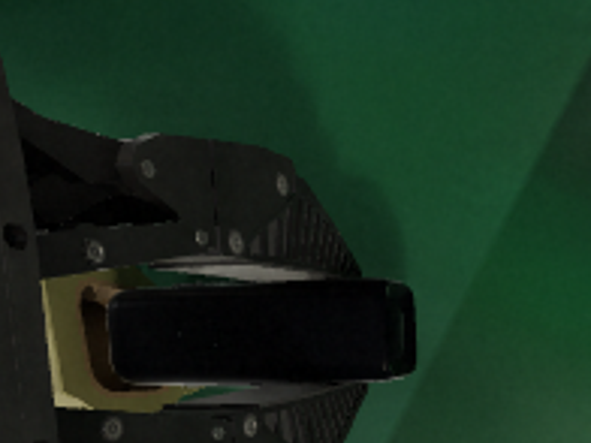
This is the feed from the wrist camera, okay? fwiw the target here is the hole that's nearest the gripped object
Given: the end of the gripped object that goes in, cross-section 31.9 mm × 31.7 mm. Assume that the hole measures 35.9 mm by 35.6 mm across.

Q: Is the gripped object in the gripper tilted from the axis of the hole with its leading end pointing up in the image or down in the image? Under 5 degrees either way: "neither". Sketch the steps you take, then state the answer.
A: Leading end at (141, 337)
50 mm back along its center line: (272, 333)
If it were straight, that would be at (283, 311)
The difference has a component of 19.0 px down in the image
At about 3.04 px/mm, that's 19.0 / 3.04 = 6.2 mm
Its back end leans asin(6.2 / 50) = 7° that way, so its leading end points up in the image
Answer: Up
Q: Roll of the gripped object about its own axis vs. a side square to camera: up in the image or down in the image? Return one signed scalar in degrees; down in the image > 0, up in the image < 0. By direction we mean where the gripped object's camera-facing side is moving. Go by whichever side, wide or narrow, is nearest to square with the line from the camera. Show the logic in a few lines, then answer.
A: Across its leading end, its midline runs from (138, 296) to (144, 377)
Square to the camera, that would run from (137, 296) to (145, 377)
So it's rolled about 1° up in the image
Answer: -1
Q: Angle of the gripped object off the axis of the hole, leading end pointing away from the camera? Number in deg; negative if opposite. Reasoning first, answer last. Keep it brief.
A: If it were straight, the gripped object would be seen about 56° from end-on
It's seen about 46° from end-on
Its back end leans 56 - 46 = 10° closer to the camera, so its leading end points farther from the camera
Answer: 10
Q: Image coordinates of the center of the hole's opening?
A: (127, 340)
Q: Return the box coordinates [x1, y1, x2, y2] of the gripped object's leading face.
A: [100, 293, 176, 381]
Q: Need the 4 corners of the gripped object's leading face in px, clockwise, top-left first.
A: (100, 293), (170, 298), (176, 374), (107, 381)
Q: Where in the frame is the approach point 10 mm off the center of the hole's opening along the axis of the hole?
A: (155, 335)
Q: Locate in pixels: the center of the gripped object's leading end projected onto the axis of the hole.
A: (141, 337)
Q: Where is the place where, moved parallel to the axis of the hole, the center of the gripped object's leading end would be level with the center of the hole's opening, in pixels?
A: (127, 339)
